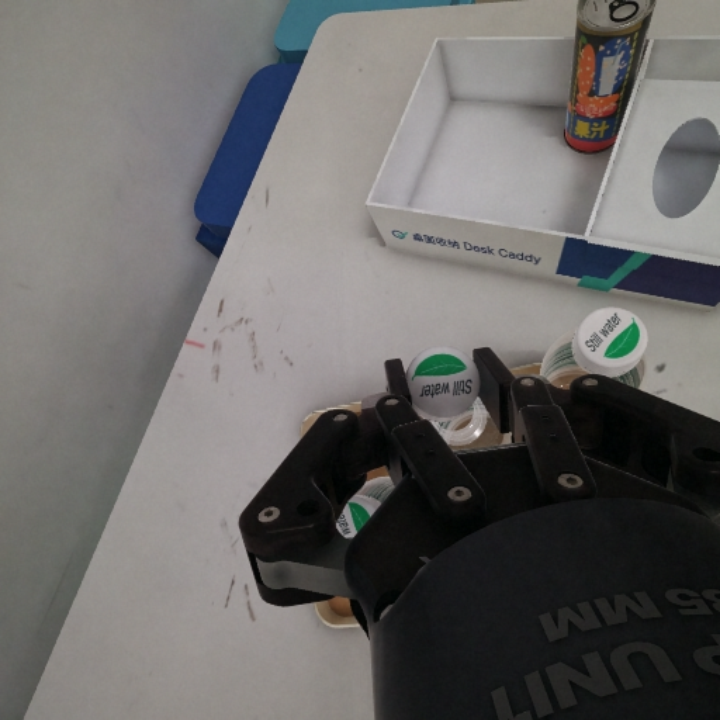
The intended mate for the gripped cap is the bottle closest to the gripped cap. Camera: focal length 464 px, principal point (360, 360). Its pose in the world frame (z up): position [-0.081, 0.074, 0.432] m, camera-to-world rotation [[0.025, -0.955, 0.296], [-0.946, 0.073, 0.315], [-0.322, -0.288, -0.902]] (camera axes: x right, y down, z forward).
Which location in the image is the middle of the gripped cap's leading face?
(439, 386)
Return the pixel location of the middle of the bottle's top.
(452, 410)
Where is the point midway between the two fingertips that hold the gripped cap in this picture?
(438, 374)
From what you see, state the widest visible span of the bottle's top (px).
50 px
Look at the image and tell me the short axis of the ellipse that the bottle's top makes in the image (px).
48 px
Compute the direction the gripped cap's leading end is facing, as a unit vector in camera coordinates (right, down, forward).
[0.06, 0.21, 0.98]
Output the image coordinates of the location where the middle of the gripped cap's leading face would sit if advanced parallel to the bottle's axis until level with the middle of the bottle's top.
(450, 402)
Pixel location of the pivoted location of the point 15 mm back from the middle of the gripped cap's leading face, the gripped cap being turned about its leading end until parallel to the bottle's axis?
(433, 377)
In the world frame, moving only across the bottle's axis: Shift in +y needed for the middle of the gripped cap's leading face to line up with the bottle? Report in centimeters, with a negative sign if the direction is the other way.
-0.09
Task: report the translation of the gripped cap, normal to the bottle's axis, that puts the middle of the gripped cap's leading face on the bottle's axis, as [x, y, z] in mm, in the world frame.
[-4.3, -0.9, 0.0]
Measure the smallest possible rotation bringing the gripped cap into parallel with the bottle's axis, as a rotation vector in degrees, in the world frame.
[-16, 5, 0]
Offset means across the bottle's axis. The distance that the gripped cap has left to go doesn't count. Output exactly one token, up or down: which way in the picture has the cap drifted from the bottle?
up
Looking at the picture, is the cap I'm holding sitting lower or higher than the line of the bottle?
higher
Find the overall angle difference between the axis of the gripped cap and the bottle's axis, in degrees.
16°
